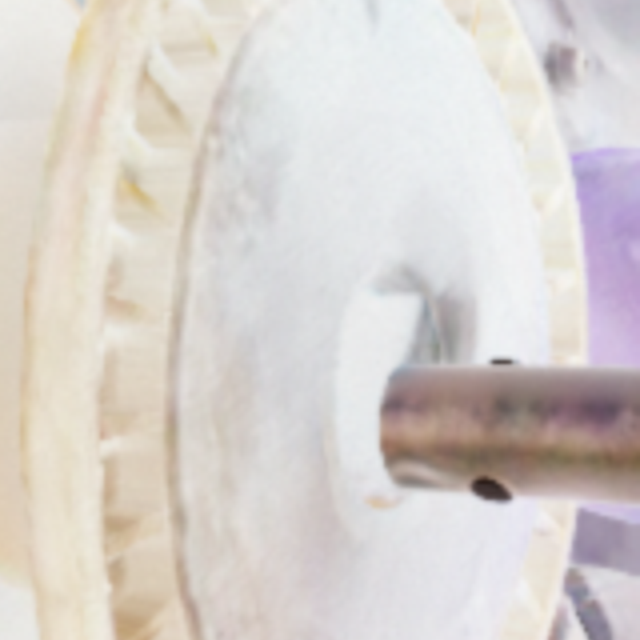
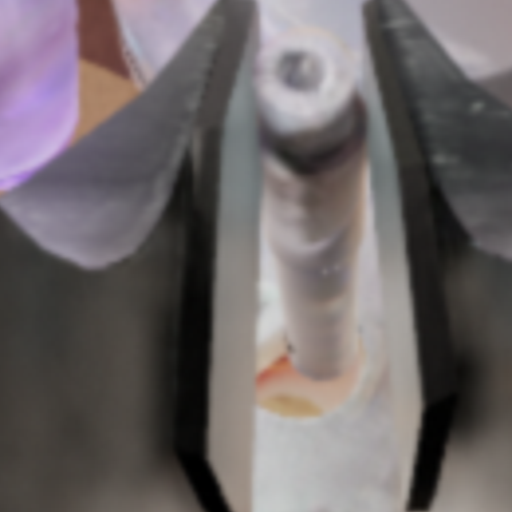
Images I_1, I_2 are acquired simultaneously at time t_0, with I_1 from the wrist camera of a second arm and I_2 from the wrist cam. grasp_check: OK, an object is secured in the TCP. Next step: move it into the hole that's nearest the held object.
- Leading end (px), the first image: (402, 426)
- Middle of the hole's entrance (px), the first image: (391, 389)
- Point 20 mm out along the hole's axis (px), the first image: (527, 405)
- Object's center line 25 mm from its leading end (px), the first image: (581, 433)
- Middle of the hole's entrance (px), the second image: (299, 355)
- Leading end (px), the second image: (322, 349)
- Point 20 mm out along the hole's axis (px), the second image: (303, 326)
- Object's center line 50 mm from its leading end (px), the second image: (317, 268)
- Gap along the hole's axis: 3.5 mm
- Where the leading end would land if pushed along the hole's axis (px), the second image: (321, 354)
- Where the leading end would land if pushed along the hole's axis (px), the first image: (379, 423)

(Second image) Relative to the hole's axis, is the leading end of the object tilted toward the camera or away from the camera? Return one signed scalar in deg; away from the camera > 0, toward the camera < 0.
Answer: 1

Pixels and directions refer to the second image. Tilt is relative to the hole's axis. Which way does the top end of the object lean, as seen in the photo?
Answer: Left

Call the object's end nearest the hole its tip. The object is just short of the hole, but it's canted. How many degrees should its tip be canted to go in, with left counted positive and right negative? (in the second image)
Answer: +4°

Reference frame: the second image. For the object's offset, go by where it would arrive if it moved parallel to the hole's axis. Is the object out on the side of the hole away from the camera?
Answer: Yes
